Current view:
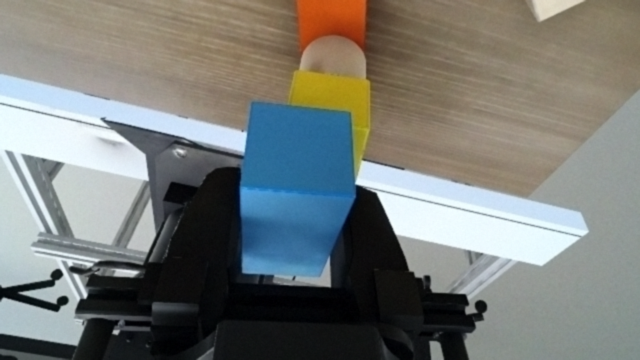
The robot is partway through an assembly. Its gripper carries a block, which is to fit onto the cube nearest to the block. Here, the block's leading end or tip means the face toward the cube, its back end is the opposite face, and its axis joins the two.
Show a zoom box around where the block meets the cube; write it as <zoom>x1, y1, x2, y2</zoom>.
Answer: <zoom>170, 60, 390, 280</zoom>
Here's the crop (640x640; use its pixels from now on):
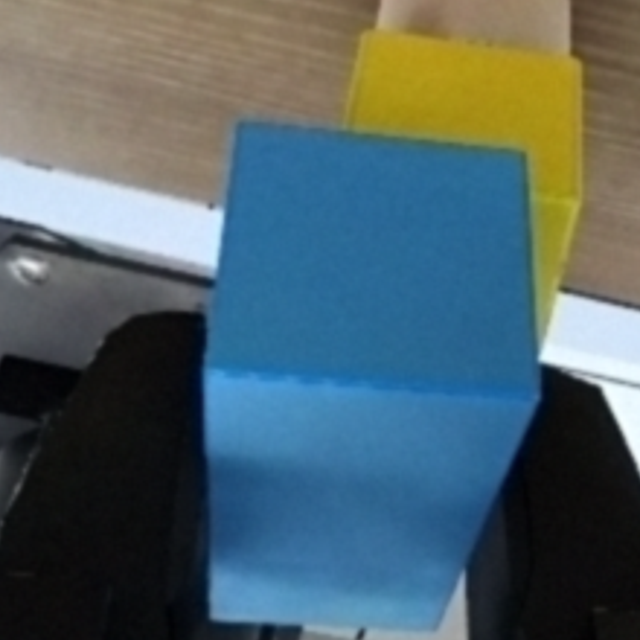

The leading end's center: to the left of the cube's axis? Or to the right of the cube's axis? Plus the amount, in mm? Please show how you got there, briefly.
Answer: Leading end at [358, 306], cube at [444, 272]
Gap along the axis ≈ 5.8 mm
Pushed straight on, it lands at [363, 273]
Its miss has a component of 80.0 px to the left
Scale that way ≈ 7.98 px/mm
Offset = 80.0 / 7.98 = 10.0 mm
Final answer: left, 10.0 mm

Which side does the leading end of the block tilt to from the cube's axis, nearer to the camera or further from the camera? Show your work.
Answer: If it were straight, the block would be seen about 47° from end-on
It's seen about 55° from end-on
Its back end leans 55 - 47 = 8° further from the camera, so its leading end points nearer to the camera
Final answer: nearer

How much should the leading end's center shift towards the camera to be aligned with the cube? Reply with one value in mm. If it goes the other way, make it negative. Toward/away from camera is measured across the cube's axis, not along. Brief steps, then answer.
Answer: Leading end at [358, 306], cube at [444, 272]
Gap along the axis ≈ 5.8 mm
Pushed straight on, it lands at [363, 273]
Its miss has a component of 13.3 px further from the camera
Scale that way ≈ 5.64 px/mm
Offset = 13.3 / 5.64 = 2.4 mm
Final answer: 2.4

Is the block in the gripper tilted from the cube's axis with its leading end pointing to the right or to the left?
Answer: left

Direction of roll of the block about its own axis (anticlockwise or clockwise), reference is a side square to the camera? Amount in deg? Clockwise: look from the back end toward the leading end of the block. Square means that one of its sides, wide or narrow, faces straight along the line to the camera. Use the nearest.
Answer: clockwise, 4°

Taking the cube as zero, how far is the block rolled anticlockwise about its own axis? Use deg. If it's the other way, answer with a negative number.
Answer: -4

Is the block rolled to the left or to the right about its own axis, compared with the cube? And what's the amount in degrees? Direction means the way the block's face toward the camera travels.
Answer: right, 4°

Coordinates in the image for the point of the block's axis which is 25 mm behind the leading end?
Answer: [349, 490]

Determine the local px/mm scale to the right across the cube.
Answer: 8.0

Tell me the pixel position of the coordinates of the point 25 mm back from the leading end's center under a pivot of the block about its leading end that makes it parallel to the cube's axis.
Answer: [328, 473]

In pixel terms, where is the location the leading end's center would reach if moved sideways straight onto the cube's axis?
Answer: [441, 305]
